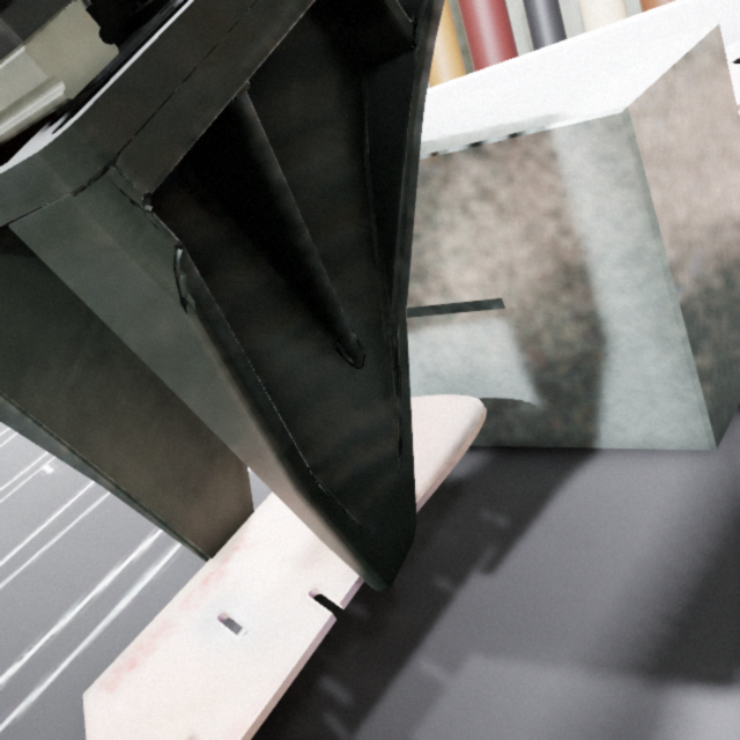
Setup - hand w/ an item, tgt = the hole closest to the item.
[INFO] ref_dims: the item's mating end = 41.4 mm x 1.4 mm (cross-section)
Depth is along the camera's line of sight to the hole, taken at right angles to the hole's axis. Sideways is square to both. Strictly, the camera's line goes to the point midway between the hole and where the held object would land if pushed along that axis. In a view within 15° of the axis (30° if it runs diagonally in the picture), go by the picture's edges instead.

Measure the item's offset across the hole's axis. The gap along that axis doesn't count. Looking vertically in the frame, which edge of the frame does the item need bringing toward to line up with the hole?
The top edge
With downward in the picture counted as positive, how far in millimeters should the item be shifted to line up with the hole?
-13.6 mm
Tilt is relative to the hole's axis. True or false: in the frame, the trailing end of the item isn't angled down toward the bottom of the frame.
False
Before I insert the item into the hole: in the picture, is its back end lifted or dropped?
Dropped
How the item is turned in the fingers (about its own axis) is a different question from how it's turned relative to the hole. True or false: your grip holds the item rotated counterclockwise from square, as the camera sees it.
False
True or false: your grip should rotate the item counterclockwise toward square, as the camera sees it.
True
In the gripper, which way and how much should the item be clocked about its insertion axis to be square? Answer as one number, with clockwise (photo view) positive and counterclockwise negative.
-2°
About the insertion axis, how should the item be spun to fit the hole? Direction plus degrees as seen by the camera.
CW 4°
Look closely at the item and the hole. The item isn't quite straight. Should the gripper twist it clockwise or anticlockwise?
clockwise
